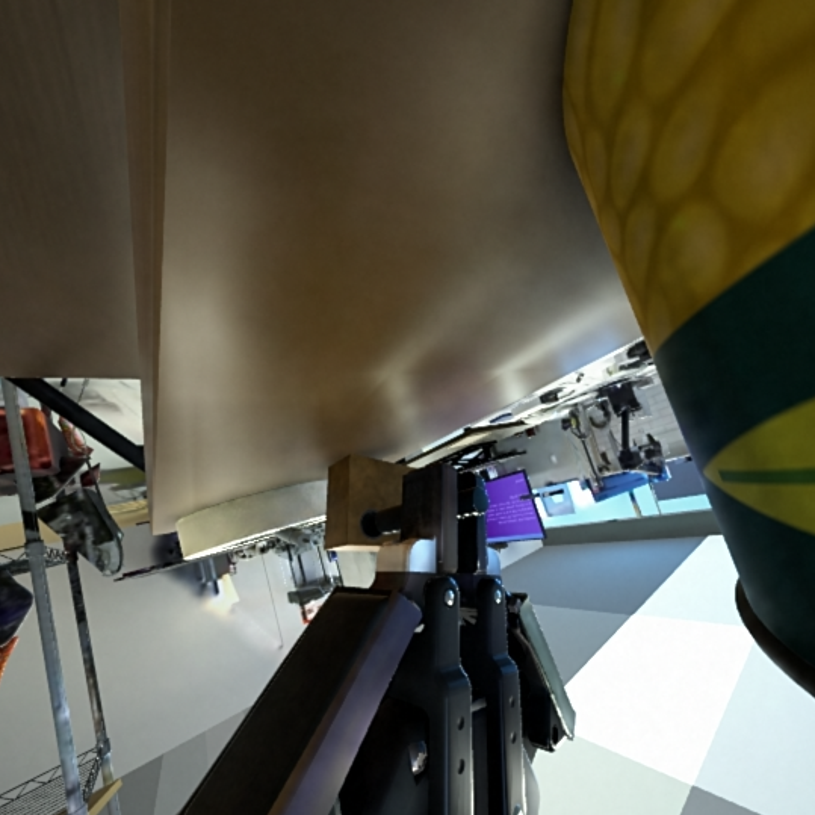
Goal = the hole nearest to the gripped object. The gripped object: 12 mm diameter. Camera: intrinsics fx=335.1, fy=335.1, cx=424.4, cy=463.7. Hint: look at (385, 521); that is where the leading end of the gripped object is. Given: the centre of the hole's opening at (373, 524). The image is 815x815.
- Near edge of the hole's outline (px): (362, 527)
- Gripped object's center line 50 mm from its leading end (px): (471, 502)
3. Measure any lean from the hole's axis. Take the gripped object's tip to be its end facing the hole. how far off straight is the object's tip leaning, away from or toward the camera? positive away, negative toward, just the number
-3°
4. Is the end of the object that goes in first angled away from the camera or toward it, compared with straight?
toward
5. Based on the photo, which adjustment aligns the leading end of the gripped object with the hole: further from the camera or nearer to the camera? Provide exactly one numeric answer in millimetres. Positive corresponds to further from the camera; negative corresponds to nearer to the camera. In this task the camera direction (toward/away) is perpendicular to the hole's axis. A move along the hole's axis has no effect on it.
+8
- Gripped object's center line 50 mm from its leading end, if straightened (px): (466, 499)
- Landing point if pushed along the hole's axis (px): (360, 528)
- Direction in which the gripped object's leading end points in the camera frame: [-0.69, 0.25, 0.68]
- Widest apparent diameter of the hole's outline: 26 px
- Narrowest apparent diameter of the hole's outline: 22 px
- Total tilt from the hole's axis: 3 degrees
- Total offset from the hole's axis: 8 mm
